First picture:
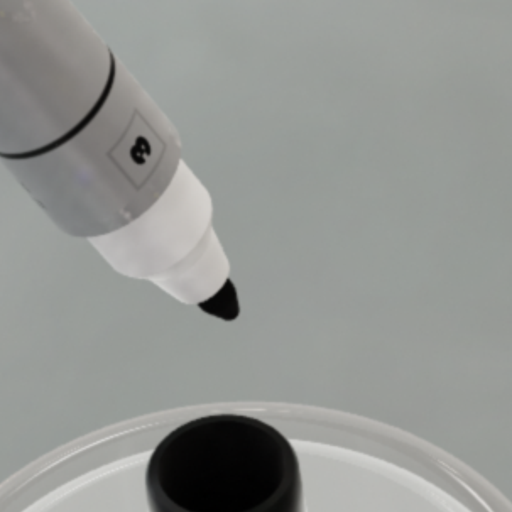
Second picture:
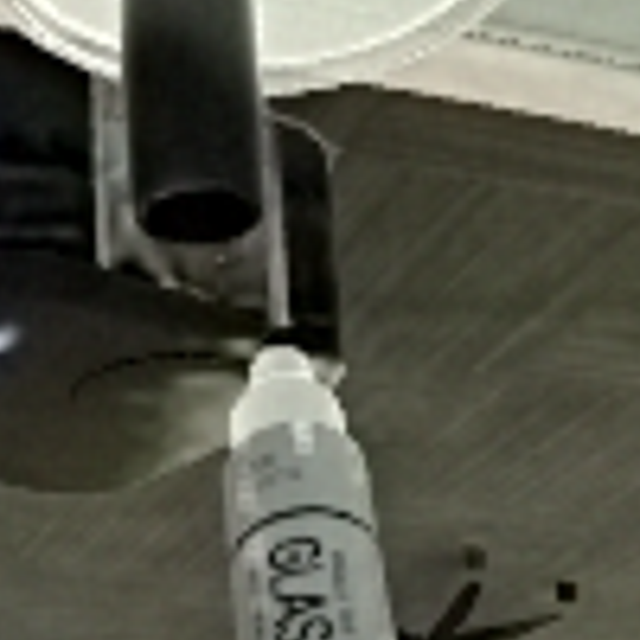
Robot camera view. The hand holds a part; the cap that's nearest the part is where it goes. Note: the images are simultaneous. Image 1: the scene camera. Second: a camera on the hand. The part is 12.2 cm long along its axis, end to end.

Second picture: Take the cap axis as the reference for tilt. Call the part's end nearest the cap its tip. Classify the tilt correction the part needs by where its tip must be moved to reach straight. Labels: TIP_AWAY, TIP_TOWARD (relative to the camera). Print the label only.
TIP_TOWARD

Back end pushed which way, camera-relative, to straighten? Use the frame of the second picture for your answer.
Away from the camera.

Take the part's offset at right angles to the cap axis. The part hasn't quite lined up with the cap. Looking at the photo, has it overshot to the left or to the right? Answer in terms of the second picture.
It has overshot to the right.

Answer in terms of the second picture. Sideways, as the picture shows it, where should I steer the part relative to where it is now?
Further left

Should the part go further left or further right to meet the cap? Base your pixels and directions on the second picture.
left

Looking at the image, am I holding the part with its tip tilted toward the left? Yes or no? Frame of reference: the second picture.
Yes

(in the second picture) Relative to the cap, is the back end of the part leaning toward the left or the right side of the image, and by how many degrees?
Toward the right side, 3 degrees

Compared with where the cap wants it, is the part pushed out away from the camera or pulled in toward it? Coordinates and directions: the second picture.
Pushed out

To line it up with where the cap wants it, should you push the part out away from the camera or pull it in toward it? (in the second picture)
Pull in
